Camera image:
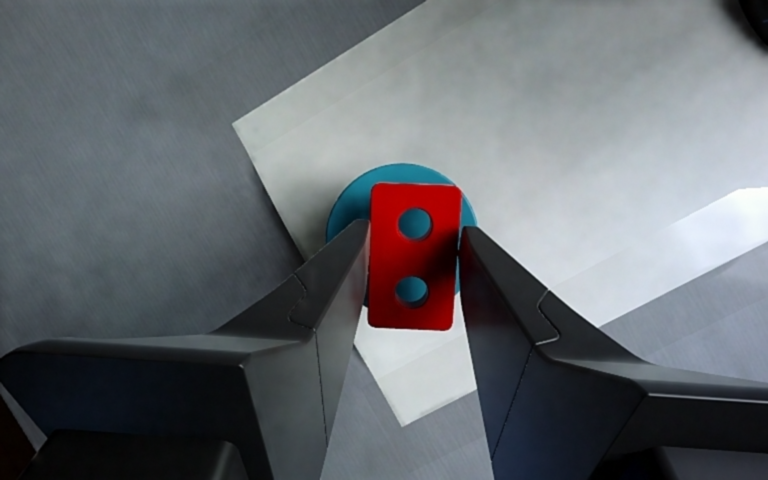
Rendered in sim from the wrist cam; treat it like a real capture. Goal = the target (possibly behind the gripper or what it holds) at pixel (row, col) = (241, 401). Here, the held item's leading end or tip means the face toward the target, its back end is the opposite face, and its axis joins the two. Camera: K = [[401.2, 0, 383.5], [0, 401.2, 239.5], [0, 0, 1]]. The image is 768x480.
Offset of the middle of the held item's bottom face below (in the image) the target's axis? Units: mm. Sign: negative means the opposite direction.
3.0
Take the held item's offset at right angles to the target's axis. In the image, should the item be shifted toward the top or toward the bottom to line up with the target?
Toward the top
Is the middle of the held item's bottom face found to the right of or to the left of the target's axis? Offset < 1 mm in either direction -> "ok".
right
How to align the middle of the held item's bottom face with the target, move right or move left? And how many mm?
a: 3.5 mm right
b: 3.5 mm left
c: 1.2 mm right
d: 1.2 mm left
b
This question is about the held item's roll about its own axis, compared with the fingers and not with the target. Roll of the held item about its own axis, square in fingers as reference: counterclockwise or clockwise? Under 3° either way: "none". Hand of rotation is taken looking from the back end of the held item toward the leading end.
none
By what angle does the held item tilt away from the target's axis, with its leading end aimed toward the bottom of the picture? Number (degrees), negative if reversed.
-6
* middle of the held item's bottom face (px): (412, 254)
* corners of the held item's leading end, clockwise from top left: (372, 181), (458, 184), (449, 322), (368, 319)
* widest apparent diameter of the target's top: 155 px
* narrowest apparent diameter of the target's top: 153 px
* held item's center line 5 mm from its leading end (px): (412, 258)
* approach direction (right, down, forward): [0.06, -0.09, 0.99]
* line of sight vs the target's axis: 5°
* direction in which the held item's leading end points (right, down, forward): [0.03, -0.19, 0.98]
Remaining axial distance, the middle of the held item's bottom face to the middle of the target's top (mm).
Hard to tell from nearly end-on: probably 3 to 18 mm. A look from the side would help.
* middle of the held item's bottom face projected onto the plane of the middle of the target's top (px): (411, 250)
